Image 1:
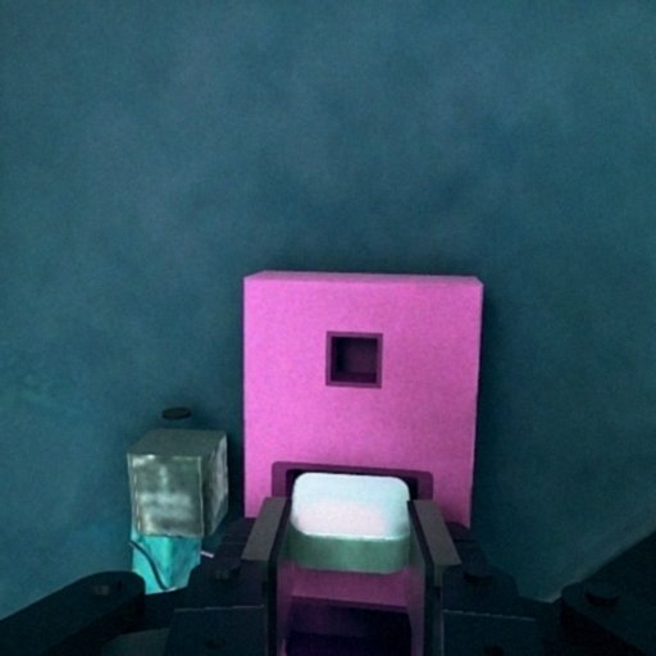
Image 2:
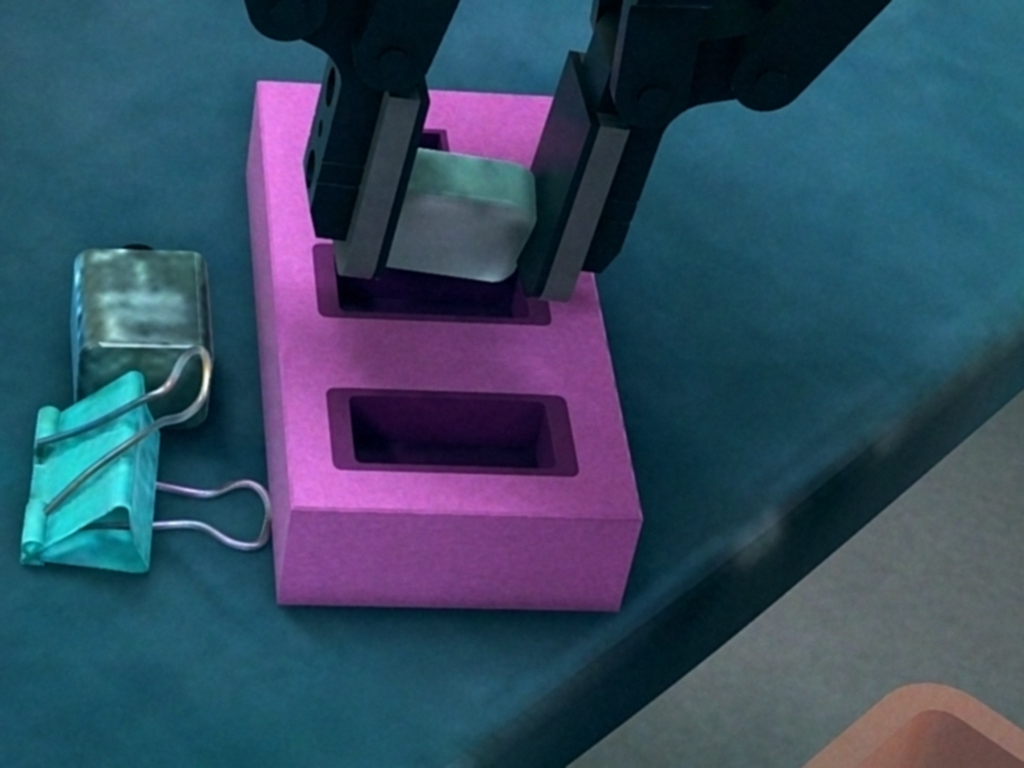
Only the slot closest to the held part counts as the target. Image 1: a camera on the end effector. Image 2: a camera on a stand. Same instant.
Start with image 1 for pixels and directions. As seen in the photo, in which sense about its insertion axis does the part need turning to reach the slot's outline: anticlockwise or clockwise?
anticlockwise
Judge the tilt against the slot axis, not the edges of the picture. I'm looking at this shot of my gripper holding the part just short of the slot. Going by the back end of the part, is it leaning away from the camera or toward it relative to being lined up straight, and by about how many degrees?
Away from the camera, 11°
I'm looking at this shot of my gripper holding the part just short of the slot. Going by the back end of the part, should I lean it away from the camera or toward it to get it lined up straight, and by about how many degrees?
Toward the camera, 11°
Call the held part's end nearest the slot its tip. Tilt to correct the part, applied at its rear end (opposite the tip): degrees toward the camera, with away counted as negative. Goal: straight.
11°
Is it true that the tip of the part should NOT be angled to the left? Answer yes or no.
yes
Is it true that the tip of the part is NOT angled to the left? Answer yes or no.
no
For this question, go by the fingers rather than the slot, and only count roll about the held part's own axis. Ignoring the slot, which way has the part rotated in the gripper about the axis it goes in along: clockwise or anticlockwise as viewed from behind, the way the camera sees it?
clockwise
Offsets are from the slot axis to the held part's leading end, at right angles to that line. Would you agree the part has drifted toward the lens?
Yes
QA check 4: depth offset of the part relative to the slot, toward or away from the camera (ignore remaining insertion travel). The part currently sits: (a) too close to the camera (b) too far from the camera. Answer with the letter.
a
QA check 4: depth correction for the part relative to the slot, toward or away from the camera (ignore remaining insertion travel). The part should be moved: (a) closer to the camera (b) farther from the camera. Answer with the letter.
b
